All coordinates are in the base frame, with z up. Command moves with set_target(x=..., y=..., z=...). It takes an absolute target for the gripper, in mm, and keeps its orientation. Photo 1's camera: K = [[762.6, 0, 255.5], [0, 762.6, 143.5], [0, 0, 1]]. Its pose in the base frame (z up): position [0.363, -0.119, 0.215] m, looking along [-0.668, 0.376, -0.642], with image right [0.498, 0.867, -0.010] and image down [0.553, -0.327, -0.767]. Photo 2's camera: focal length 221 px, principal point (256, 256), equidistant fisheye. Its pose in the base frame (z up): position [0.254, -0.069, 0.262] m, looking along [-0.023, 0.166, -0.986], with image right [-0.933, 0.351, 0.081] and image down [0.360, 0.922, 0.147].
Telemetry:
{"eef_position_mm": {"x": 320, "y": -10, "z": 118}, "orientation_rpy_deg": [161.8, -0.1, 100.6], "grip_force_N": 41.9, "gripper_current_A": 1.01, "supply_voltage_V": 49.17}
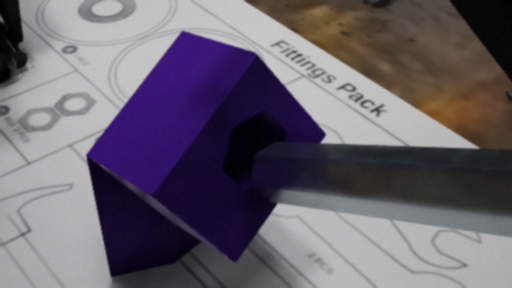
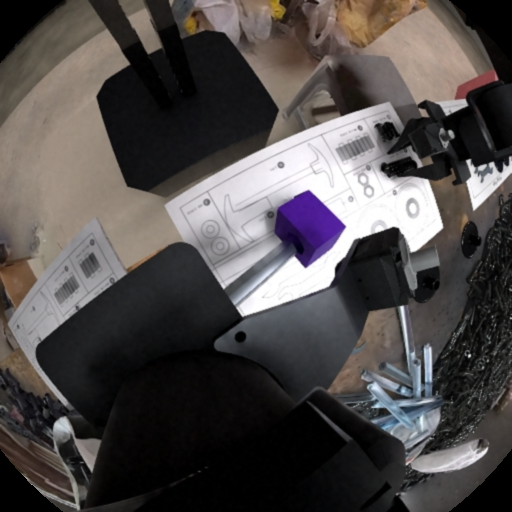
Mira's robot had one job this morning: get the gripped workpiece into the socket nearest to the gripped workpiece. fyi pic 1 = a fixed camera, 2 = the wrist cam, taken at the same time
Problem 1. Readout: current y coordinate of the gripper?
-10
